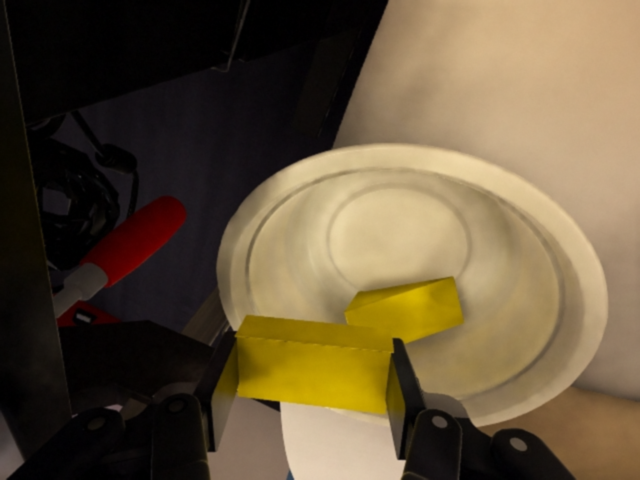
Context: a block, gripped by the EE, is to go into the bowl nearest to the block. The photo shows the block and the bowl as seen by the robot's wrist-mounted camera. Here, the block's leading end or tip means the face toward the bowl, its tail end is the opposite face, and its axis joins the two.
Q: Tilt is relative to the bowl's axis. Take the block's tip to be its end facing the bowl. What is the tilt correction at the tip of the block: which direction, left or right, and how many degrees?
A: Right, 6°

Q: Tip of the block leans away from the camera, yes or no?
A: Yes

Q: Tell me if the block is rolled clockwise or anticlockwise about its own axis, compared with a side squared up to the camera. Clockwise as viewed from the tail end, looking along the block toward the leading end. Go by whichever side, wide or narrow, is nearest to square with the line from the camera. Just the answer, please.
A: anticlockwise

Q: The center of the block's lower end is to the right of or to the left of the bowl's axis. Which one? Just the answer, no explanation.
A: left

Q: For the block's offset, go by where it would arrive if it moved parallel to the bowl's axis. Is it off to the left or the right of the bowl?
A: left

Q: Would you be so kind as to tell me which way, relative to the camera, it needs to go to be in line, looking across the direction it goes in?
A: Toward the camera
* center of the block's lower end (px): (316, 351)
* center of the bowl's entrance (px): (384, 325)
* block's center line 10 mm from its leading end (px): (313, 367)
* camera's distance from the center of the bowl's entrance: 15.5 cm
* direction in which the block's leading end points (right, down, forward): [0.11, -0.35, 0.93]
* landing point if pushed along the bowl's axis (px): (323, 327)
